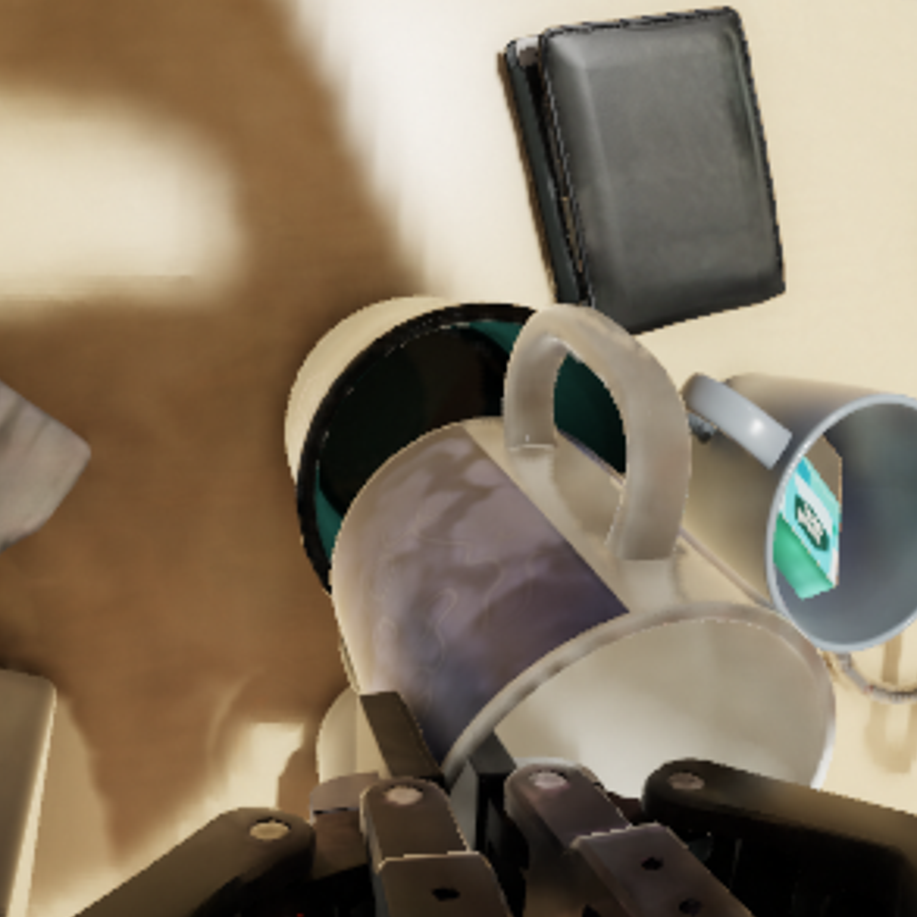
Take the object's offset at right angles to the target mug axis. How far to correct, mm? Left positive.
-9.7 mm
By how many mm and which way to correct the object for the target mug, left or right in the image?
9.7 mm right
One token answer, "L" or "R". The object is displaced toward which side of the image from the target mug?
L
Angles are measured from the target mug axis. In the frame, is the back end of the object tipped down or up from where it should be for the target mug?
down
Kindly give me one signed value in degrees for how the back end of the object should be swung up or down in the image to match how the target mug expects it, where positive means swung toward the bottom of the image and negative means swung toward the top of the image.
-8°
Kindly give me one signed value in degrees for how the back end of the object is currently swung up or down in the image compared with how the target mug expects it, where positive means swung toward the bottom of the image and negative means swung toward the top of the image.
+8°
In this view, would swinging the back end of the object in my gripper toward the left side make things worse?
No
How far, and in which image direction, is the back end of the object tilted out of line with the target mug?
3° to the right
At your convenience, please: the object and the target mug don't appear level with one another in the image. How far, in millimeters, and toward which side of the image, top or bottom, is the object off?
Toward the bottom, 8.6 mm
